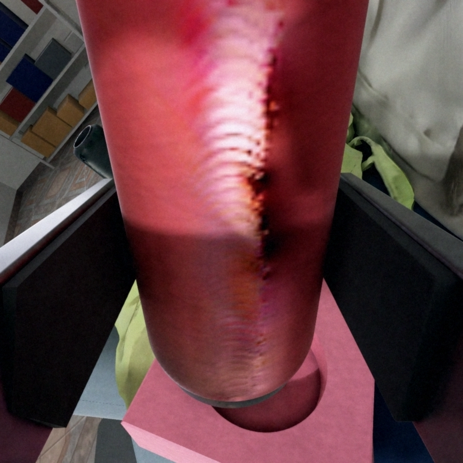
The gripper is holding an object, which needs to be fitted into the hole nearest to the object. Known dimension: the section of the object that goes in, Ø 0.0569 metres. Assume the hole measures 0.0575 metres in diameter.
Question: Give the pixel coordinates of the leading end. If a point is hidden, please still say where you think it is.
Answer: [231, 337]
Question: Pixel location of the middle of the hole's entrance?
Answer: [261, 358]
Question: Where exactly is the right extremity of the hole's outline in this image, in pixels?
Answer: [327, 367]
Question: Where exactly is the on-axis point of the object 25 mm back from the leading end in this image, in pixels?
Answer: [230, 294]
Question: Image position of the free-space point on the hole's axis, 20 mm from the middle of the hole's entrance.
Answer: [264, 336]
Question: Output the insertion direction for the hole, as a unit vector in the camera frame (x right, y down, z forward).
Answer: [-0.01, 0.70, 0.71]
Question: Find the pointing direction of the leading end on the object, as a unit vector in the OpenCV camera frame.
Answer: [0.01, 0.77, 0.64]
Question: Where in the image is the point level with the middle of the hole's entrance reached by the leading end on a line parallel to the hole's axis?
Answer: [230, 365]
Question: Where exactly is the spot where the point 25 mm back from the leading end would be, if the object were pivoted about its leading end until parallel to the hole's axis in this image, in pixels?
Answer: [232, 300]
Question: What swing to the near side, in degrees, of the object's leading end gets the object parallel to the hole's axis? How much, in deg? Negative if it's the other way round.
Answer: -5
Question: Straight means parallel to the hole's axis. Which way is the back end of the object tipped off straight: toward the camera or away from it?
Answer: The back end is tipped away from the camera.
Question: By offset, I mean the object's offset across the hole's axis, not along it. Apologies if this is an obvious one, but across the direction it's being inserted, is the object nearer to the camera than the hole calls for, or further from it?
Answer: nearer
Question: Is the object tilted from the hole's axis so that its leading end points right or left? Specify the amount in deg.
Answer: 2 degrees right
